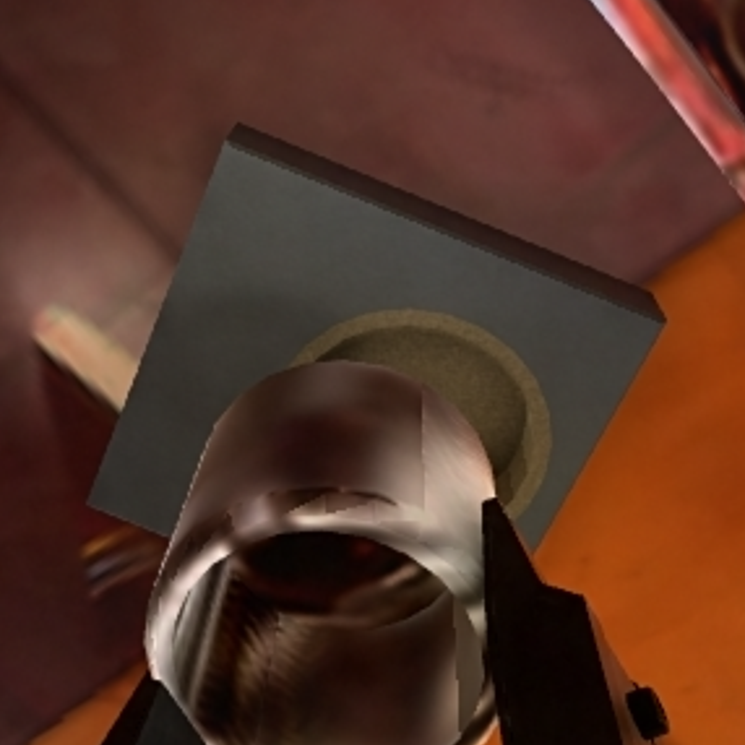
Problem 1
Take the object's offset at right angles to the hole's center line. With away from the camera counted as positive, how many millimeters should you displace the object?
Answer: 11.9 mm

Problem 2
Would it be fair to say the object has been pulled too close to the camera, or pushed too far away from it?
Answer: pulled

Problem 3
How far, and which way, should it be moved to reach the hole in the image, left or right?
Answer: 11.6 mm right

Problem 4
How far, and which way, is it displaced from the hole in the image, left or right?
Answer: 11.6 mm left

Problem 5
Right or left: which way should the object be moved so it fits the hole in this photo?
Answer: right
